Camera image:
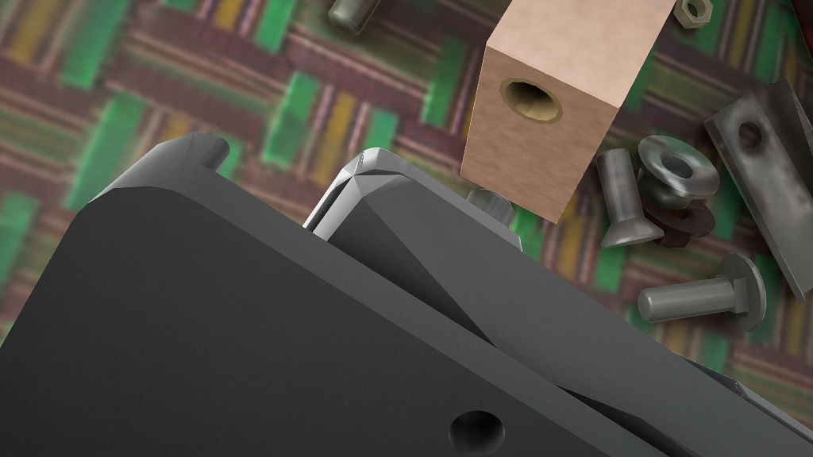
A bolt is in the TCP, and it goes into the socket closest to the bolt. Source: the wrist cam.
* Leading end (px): [494, 200]
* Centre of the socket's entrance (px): [530, 101]
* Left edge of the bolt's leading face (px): [472, 188]
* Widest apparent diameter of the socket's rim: 58 px
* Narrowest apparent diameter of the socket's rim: 30 px
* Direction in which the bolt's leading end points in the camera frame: [0.49, -0.81, 0.32]
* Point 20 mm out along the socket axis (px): [491, 170]
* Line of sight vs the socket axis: 59°
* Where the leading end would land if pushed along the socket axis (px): [554, 94]
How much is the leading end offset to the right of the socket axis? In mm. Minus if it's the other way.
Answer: 3.8
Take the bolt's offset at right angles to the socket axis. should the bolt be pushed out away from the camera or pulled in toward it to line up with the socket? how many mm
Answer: pushed out away from the camera, 7.4 mm
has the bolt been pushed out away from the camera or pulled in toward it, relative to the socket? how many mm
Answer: pulled in toward the camera, 7.4 mm
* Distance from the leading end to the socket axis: 8.3 mm
